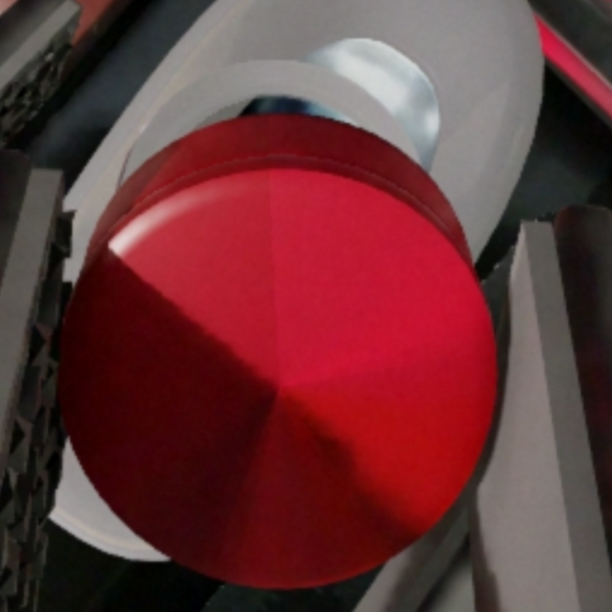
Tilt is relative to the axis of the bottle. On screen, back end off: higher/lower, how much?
Lower, 16°
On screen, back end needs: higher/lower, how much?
Higher, 16°
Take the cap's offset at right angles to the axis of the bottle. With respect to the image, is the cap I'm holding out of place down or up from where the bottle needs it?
down
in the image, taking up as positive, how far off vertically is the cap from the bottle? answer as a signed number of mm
-7.4 mm
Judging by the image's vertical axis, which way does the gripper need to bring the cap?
Up
